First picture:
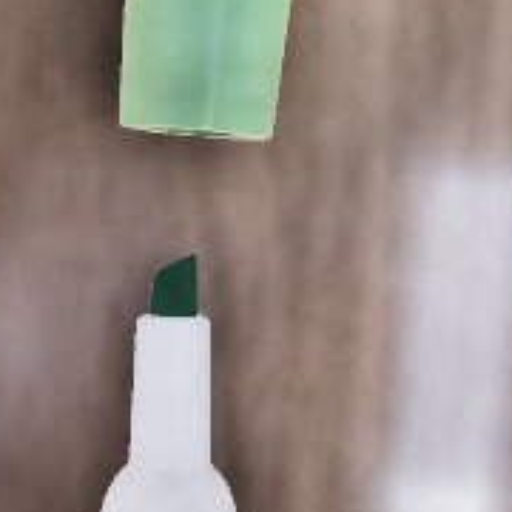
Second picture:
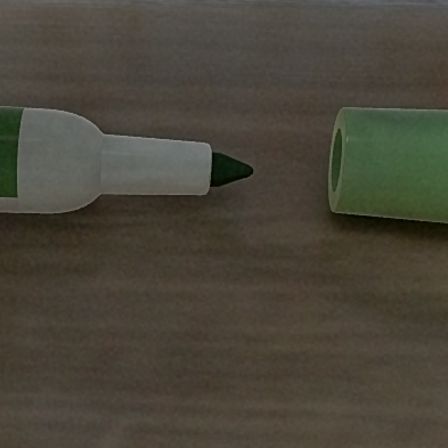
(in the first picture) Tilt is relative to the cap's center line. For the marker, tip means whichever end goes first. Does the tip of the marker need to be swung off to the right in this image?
Yes.
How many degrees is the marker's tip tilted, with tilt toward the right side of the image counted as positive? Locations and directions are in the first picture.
-4°
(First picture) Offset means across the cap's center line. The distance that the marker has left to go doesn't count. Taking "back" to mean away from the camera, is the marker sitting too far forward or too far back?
too far back
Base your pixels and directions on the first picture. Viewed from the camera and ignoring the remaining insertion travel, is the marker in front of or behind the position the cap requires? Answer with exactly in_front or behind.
behind
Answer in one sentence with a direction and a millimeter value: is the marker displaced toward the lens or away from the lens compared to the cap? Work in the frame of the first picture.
It is displaced 2.7 mm away from the lens.
